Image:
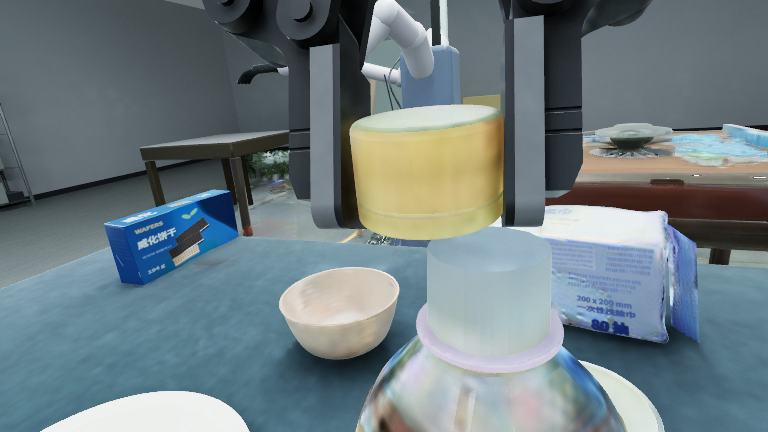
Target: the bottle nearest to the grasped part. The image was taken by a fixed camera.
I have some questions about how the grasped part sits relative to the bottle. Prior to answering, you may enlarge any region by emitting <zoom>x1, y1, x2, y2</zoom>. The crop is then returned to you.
<zoom>270, 32, 670, 432</zoom>
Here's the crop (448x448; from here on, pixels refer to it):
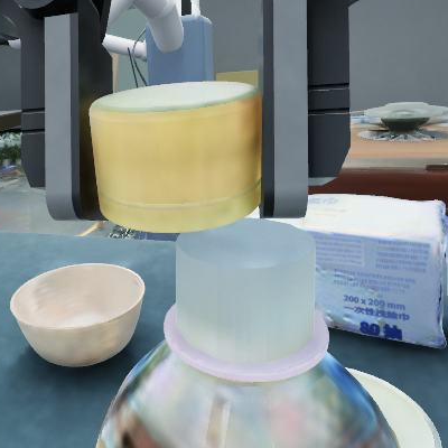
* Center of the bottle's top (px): (243, 239)
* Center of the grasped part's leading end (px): (178, 199)
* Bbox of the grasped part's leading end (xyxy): [100, 173, 261, 234]
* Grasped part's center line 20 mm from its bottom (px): (172, 98)
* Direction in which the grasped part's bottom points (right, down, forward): [0.10, 0.92, 0.37]
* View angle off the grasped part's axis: 68°
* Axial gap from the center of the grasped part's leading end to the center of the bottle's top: 9 mm
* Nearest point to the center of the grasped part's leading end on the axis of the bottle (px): (242, 197)
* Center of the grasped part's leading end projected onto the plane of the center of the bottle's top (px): (180, 239)

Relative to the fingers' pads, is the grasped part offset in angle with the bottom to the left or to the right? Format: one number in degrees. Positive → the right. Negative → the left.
-1

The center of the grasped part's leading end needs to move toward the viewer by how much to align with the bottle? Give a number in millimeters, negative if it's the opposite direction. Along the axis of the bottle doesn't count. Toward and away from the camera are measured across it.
0

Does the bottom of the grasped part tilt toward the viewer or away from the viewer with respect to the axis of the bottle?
Away

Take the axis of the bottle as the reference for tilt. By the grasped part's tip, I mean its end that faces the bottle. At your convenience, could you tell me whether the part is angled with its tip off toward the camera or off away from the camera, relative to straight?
Away

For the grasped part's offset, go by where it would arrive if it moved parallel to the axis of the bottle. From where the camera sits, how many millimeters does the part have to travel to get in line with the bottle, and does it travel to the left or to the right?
13 mm, to the right

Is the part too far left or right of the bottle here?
left
